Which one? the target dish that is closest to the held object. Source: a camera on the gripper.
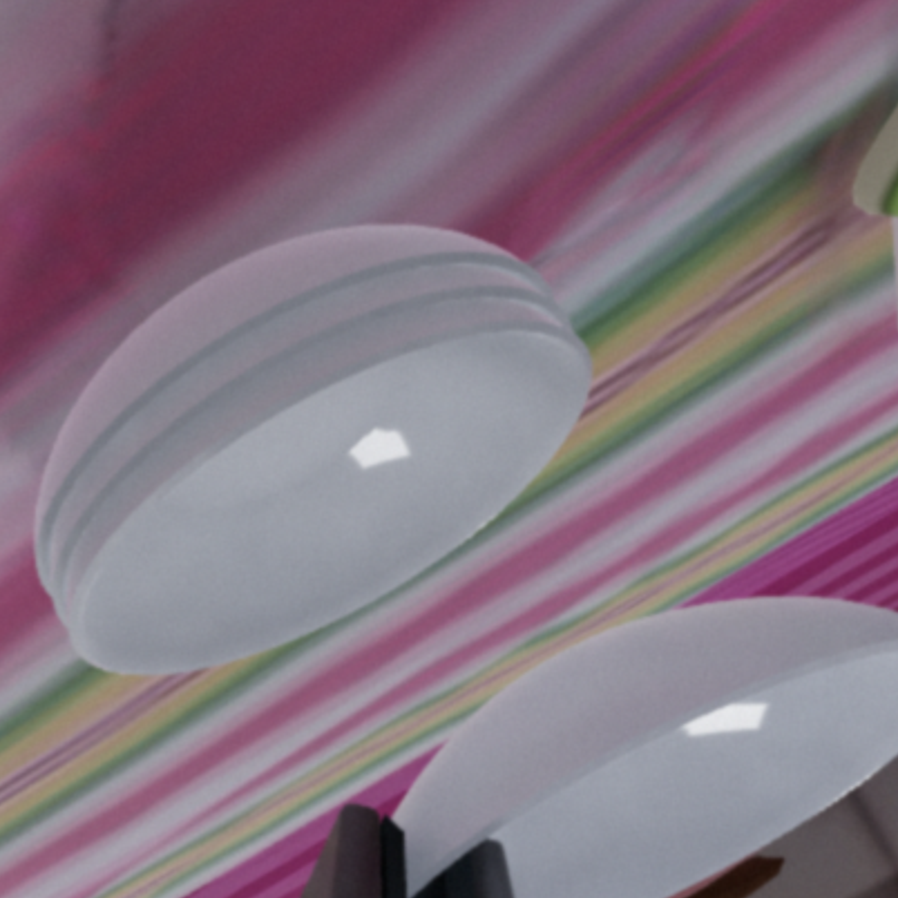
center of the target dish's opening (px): (338, 526)
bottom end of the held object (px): (581, 708)
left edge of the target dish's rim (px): (112, 663)
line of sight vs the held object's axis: 70 degrees
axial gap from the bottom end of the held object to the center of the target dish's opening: 38 mm
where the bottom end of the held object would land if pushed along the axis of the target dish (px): (438, 461)
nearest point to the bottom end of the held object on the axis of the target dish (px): (473, 770)
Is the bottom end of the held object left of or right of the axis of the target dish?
right
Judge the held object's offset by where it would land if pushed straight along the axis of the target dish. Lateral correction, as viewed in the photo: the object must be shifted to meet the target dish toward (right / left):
Left
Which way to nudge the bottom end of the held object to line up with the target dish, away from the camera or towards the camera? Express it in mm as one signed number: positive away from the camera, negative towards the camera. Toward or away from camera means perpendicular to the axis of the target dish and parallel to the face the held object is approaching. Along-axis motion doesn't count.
2
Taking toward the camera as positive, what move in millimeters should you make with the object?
-2 mm
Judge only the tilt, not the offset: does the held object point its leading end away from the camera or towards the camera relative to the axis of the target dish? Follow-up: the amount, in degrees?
13 degrees away
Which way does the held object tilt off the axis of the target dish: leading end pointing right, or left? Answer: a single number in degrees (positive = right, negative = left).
1
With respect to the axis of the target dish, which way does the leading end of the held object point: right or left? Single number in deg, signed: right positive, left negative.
1
